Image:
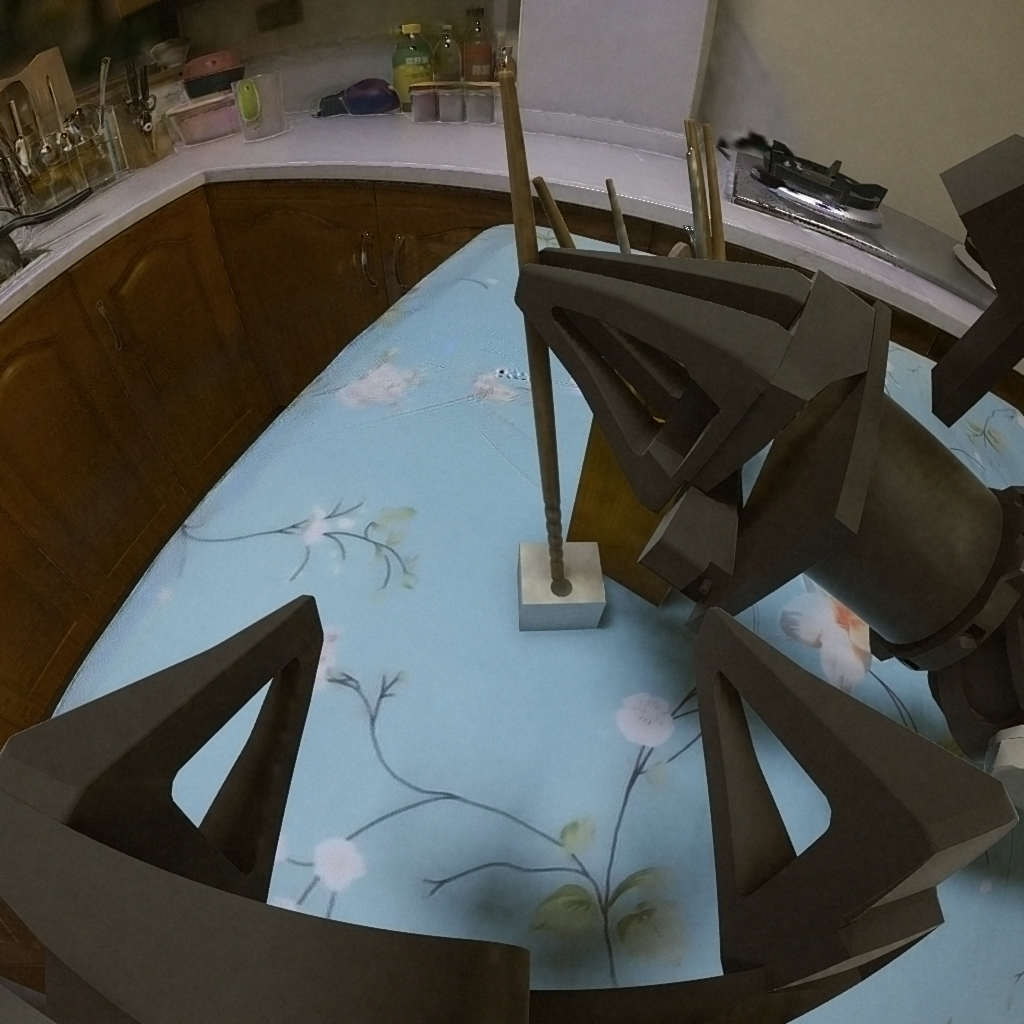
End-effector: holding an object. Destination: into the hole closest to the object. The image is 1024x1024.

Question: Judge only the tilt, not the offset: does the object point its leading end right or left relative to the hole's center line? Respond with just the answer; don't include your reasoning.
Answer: Right
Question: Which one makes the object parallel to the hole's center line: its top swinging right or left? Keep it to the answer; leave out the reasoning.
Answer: Right
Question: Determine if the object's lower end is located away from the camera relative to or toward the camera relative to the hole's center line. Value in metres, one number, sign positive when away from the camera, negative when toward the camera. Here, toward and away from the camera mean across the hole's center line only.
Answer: 0.0053
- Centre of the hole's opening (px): [561, 587]
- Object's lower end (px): [558, 576]
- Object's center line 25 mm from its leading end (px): [556, 551]
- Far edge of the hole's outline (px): [563, 577]
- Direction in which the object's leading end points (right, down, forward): [0.11, 0.61, 0.78]
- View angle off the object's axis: 31°
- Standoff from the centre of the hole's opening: 0.0015 m
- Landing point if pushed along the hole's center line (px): [557, 578]
